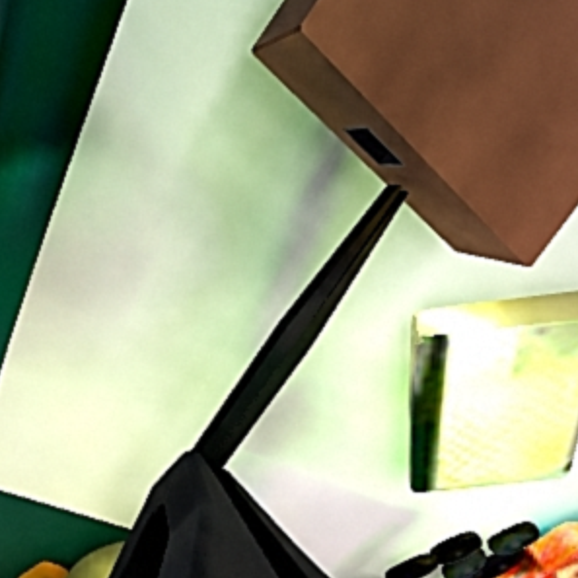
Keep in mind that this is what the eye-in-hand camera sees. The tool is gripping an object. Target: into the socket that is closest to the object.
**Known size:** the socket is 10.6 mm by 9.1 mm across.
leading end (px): (398, 188)
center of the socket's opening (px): (373, 147)
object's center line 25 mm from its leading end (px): (328, 287)
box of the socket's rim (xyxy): [344, 128, 402, 164]
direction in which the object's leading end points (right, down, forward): [0.57, -0.81, -0.12]
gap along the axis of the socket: 1.6 mm
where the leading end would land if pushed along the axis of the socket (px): (403, 181)
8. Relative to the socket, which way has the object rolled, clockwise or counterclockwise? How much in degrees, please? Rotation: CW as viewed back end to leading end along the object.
Unclear from this view: probably between 13 degrees clockwise and 18 degrees counterclockwise. A closer look or another angle would help.
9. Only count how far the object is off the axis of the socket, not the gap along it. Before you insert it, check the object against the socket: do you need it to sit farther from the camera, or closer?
Closer
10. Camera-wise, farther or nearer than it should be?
Farther
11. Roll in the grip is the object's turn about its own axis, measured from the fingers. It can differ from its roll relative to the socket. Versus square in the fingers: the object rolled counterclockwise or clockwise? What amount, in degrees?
Can't tell exactly from this view: probably between 25 degrees clockwise and 6 degrees counterclockwise. A closer look or another angle would help.
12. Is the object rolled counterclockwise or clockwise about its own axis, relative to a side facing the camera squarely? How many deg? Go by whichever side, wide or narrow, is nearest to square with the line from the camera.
Can't tell exactly from this view: probably between 53 degrees clockwise and 22 degrees clockwise. I'd look again from closer, or from another side.
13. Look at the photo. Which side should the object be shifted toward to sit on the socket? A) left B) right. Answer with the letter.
A
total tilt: 1 degree
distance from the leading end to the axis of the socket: 11.1 mm
